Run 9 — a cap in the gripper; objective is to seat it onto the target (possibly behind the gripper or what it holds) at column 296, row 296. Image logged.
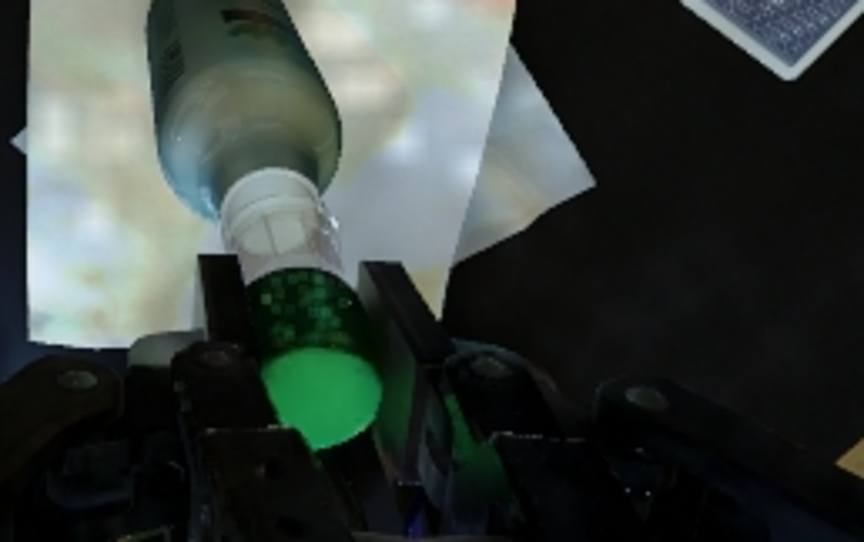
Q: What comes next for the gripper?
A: Shift the cap 2 mm to the right and 4 mm away from the viewer. Then push it straight on.
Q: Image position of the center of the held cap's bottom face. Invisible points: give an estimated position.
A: [293, 322]
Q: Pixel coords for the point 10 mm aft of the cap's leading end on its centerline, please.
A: [302, 359]
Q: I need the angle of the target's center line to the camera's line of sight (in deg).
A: 38
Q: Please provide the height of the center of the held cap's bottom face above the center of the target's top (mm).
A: 12
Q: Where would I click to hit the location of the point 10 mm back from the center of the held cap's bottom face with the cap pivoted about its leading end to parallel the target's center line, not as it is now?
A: [303, 358]
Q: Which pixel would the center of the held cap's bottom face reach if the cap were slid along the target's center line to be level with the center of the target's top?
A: [282, 283]
